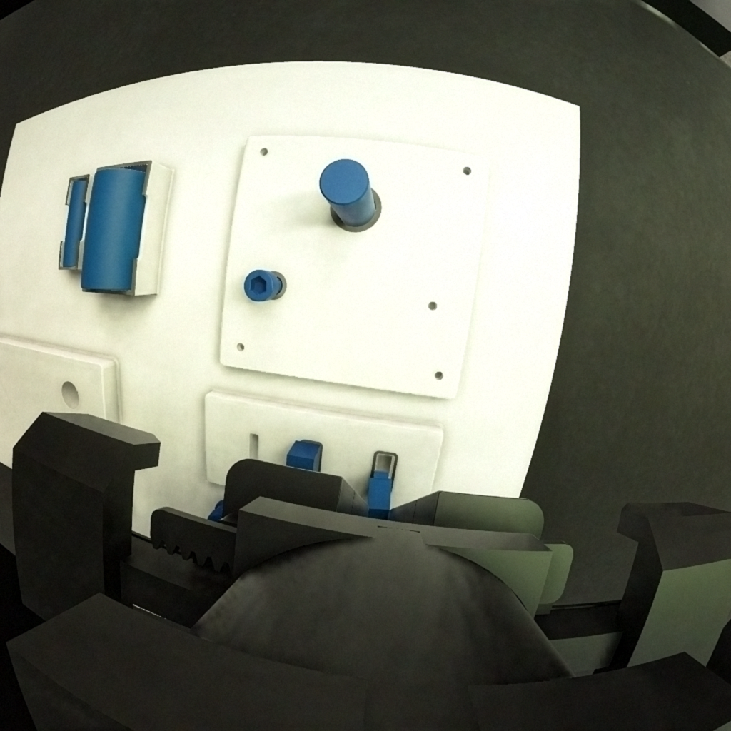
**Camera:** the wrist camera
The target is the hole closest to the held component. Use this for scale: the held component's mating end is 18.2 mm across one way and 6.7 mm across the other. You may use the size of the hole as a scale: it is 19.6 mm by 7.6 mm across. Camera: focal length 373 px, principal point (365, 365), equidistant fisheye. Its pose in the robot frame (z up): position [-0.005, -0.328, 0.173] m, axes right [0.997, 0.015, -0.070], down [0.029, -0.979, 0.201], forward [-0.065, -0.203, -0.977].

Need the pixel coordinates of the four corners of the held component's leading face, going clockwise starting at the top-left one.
(374, 470), (388, 471), (387, 503), (373, 502)
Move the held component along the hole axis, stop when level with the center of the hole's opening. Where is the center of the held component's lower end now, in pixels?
(381, 484)
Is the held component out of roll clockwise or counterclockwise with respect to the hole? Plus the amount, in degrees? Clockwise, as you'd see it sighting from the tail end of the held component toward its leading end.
6° counterclockwise
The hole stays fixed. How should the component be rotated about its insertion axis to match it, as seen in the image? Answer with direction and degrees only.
clockwise 6 degrees
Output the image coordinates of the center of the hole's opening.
(383, 473)
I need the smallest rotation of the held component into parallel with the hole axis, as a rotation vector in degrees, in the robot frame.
[0, 1, 0]
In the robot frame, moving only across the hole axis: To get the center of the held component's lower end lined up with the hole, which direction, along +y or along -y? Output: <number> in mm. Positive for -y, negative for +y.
-6.0
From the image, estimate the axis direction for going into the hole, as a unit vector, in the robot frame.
[0.00, 0.00, -1.00]
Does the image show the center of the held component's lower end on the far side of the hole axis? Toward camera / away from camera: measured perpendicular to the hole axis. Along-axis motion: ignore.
yes
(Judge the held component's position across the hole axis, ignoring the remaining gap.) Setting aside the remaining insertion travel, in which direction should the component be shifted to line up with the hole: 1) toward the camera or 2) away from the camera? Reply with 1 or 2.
1
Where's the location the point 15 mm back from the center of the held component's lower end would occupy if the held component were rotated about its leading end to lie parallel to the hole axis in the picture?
(379, 504)
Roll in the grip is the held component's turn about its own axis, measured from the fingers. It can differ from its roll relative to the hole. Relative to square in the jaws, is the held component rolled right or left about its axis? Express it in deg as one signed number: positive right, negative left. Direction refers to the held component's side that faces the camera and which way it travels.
-6
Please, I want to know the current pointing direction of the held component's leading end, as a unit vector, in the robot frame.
[0.02, 0.01, -1.00]
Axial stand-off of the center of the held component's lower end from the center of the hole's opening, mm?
2.9 mm
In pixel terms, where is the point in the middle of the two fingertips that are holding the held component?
(379, 519)
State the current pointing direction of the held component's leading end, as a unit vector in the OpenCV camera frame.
[0.09, -0.21, 0.97]
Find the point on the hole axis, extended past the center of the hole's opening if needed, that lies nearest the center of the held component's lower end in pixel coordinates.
(382, 476)
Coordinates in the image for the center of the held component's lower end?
(381, 487)
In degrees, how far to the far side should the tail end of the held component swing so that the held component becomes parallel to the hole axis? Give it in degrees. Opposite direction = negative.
0
